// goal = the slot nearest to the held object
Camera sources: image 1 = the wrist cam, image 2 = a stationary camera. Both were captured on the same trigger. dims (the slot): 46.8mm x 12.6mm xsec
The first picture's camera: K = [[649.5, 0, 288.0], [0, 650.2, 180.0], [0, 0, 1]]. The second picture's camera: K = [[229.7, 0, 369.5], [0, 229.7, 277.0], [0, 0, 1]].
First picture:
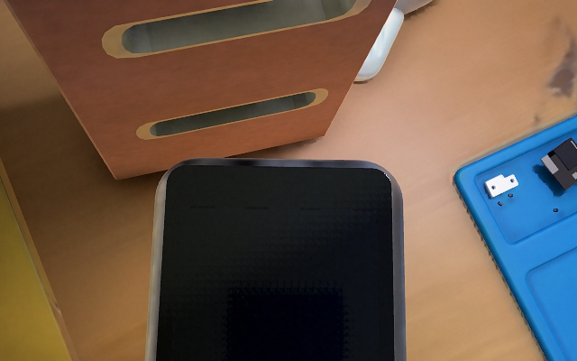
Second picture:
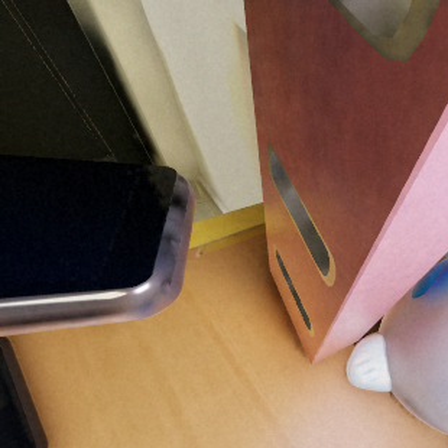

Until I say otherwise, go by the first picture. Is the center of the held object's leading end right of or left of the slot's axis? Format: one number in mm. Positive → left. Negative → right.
-0.3
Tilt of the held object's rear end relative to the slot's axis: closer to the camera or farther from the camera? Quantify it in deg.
1 degree closer
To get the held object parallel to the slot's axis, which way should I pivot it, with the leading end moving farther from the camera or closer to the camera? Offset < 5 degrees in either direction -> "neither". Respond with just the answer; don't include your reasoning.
neither
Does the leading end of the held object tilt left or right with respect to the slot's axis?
Right
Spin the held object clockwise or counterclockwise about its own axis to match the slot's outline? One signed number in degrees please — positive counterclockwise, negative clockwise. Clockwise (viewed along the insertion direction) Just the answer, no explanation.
-6
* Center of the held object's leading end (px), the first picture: (279, 160)
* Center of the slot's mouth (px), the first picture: (242, 21)
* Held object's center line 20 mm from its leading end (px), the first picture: (277, 268)
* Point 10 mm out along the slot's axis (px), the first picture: (254, 68)
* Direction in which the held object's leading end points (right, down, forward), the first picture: [0.02, -0.98, 0.21]
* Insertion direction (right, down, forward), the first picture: [-0.25, -0.95, 0.20]
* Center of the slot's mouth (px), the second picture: (296, 211)
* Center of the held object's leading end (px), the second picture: (188, 232)
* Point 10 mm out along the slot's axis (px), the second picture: (263, 217)
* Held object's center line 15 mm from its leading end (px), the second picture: (109, 233)
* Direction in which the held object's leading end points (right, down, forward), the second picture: [0.92, -0.09, 0.37]
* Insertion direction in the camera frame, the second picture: [0.82, -0.30, 0.49]
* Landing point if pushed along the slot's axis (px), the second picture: (297, 213)
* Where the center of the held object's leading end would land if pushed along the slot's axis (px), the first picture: (244, 22)
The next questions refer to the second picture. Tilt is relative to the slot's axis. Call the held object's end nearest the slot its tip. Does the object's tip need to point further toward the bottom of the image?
No
